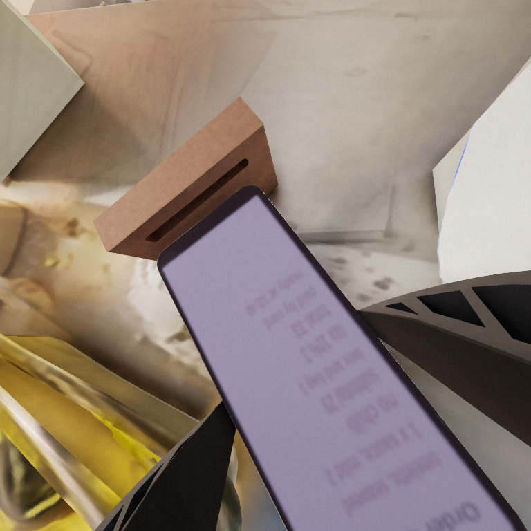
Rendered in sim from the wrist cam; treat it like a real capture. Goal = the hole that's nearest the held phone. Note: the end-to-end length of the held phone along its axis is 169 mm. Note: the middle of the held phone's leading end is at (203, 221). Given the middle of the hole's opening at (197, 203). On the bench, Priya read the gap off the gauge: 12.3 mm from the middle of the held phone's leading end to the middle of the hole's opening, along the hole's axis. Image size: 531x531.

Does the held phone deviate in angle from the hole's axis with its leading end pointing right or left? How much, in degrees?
0 degrees
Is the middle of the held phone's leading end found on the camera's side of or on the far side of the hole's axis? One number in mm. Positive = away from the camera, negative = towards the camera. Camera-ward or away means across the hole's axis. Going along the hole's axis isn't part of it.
0.3
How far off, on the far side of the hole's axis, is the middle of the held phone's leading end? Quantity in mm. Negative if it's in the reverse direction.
0.3
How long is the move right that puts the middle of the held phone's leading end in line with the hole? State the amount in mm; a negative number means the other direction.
3.0
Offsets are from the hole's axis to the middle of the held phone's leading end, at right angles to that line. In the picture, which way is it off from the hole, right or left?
left
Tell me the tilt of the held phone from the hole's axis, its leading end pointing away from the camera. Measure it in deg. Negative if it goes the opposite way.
2
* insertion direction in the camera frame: [-0.56, -0.80, 0.22]
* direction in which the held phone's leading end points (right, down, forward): [-0.55, -0.80, 0.26]
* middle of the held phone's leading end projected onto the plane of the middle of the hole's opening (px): (193, 205)
